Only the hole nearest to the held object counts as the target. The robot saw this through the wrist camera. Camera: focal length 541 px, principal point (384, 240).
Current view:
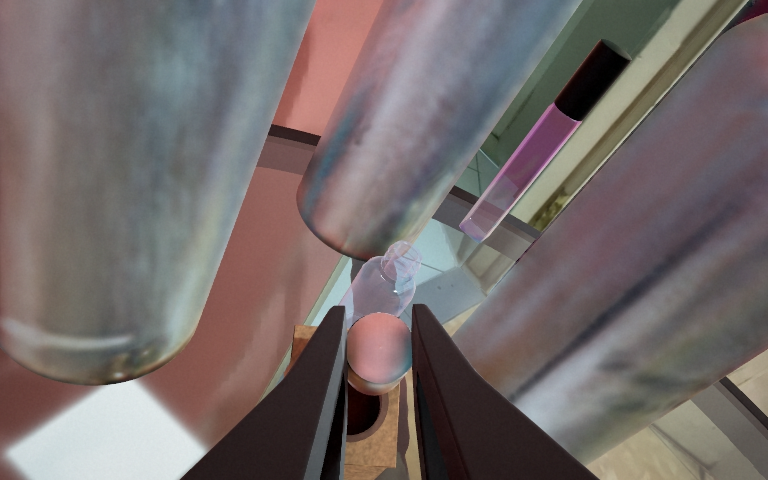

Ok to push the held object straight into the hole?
Not yet. Move the held object 6 mm left and 8 mm down in the image. Then guide it straight in.
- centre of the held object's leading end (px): (373, 363)
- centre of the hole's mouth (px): (350, 401)
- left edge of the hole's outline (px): (317, 400)
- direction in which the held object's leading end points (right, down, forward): [-0.08, 0.38, 0.92]
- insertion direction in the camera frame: [-0.06, 0.36, 0.93]
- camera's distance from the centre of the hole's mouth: 16.5 cm
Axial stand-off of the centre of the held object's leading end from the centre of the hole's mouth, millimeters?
Can't tell exactly when looking along the axis: roughly 10 to 28 mm. A look from the side would help.
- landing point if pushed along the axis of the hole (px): (371, 372)
